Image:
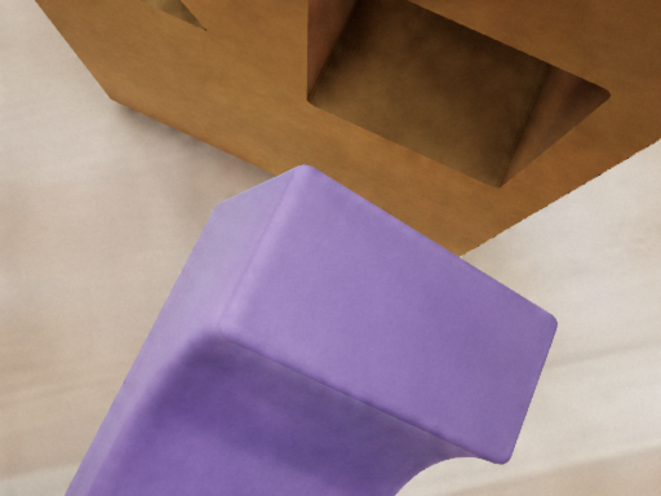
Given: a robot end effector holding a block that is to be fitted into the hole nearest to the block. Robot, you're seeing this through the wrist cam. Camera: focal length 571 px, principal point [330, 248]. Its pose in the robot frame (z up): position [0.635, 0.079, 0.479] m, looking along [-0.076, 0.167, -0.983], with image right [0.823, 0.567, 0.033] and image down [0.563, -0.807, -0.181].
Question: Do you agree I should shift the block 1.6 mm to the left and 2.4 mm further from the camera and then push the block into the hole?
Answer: Not yet. Tilt the block's tail end 2 deg further from the camera, pivoting on its leading end. Roll it 22 deg anticlockwise, as seen from its tail end. Then make that move, and push it straight in.

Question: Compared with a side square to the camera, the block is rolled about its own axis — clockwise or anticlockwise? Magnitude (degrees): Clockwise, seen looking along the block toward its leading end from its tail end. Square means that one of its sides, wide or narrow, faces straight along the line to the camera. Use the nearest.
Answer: 24 deg clockwise

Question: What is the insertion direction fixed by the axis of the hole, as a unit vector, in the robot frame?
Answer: [-0.17, 0.99, 0.00]

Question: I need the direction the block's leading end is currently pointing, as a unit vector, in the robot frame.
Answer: [-0.18, 0.98, -0.04]

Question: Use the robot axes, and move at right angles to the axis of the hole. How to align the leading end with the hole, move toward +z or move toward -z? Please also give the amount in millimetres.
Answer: 2.4 mm -z

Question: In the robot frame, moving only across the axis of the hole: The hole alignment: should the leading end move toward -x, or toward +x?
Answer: -x

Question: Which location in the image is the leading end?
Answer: [366, 251]

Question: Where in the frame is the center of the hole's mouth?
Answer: [424, 98]

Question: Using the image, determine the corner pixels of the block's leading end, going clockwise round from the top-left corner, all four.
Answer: [216, 200], [304, 156], [566, 318], [399, 301]

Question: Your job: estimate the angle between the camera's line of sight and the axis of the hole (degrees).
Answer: 63

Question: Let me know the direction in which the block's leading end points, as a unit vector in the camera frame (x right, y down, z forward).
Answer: [0.41, -0.89, 0.21]

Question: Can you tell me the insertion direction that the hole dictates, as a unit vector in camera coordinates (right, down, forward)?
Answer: [0.42, -0.89, 0.18]

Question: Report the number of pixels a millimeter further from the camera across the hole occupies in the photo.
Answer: 3.1

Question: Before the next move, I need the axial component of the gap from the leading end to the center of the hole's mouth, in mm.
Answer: 25.7

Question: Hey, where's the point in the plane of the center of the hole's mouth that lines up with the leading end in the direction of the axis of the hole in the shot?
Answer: [437, 96]
